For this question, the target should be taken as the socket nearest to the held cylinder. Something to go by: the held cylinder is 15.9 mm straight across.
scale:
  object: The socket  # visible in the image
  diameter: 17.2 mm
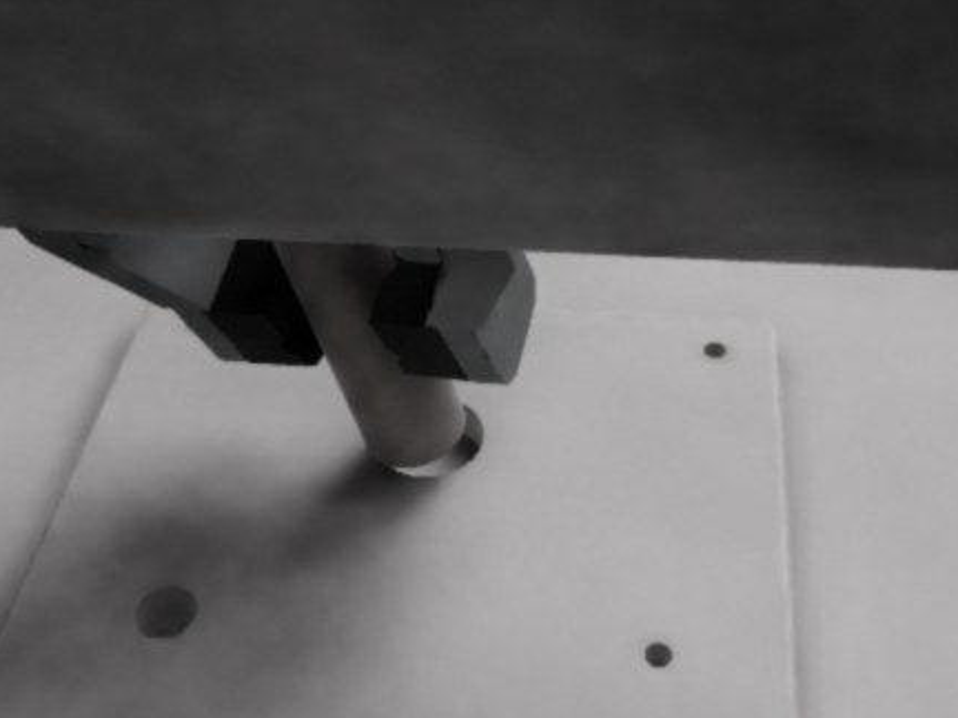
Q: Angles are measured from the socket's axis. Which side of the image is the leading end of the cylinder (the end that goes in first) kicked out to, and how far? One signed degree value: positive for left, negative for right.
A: -11°

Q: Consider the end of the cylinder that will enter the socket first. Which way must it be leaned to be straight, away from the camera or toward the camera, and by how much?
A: Toward the camera, 2°

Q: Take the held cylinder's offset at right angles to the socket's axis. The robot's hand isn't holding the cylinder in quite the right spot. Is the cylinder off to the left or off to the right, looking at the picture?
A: It's off to the left.

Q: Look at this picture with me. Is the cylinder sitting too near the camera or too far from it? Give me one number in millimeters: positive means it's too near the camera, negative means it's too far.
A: +3.8 mm
